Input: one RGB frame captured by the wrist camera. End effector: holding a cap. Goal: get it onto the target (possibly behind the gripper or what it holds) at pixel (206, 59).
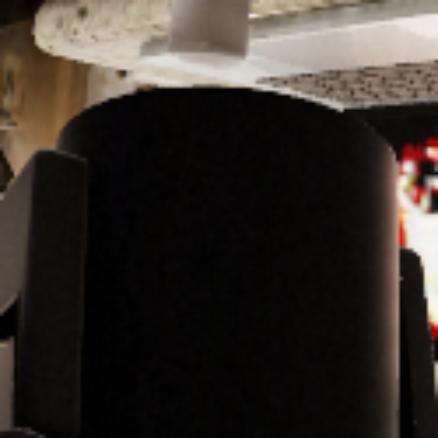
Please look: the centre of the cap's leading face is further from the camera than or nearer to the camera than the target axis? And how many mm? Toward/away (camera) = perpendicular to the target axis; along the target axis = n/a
Hard to tell from this view: probably between 2.0 mm nearer and 10.0 mm further. I'd look again from closer, or from another side.

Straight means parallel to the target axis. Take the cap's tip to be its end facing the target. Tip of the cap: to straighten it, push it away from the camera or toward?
Toward

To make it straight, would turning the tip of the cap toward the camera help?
Yes

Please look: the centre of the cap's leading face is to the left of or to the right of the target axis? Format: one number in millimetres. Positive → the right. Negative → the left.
4.1

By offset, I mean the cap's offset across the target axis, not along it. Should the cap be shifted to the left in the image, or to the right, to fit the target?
It should be shifted to the left.

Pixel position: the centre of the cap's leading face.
(225, 168)

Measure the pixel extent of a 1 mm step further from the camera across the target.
1.3

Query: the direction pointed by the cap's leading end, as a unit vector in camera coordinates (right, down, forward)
[0.05, -0.92, 0.40]

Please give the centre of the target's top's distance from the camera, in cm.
14.2 cm

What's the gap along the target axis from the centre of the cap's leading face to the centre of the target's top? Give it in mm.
15.8 mm

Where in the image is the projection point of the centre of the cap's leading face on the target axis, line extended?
(197, 164)

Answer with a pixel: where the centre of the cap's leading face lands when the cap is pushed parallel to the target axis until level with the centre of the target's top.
(233, 64)
